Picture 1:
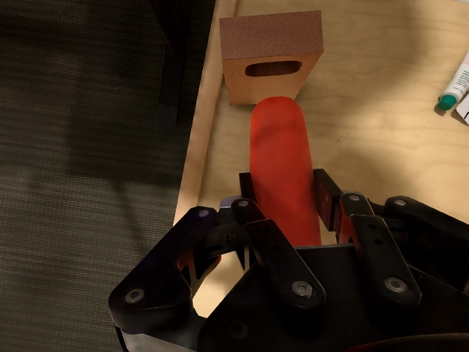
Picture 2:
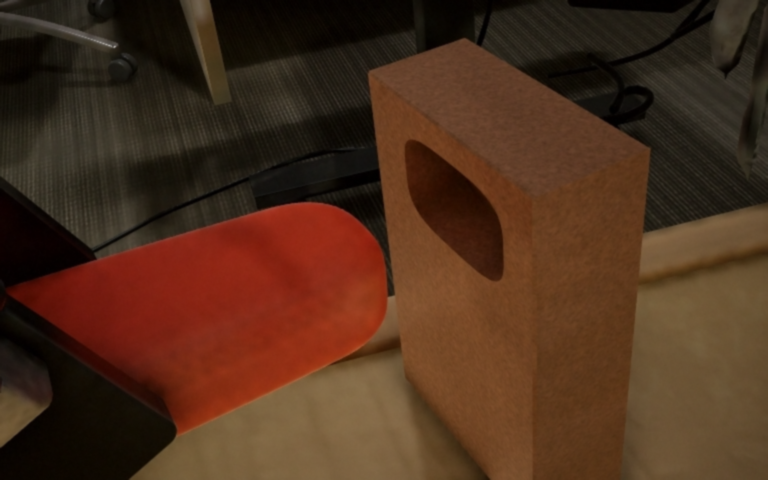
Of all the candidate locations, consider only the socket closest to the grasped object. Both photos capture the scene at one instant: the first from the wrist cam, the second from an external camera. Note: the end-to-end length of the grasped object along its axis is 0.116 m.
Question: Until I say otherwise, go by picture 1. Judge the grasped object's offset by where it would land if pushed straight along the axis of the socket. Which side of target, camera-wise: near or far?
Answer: Far.

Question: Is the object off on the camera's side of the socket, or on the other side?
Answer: the other side

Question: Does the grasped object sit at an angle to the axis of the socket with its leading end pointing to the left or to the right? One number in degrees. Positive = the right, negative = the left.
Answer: 0

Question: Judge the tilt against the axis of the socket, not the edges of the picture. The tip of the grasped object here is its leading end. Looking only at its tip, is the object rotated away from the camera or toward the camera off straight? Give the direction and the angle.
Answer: Away from the camera, 3°

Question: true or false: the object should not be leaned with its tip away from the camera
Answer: true
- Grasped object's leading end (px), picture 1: (275, 99)
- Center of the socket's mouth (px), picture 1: (272, 69)
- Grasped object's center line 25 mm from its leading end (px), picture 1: (277, 137)
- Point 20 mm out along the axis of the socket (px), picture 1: (275, 100)
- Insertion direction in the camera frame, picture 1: [-0.06, -1.00, 0.03]
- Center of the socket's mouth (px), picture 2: (451, 208)
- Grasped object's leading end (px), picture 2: (372, 254)
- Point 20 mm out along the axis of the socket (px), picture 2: (362, 245)
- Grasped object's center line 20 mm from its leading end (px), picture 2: (276, 290)
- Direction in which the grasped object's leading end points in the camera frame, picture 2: [0.88, -0.32, 0.36]
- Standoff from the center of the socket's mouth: 18 mm
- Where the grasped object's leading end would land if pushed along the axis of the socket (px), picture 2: (453, 220)
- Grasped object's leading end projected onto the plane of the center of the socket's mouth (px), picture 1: (273, 70)
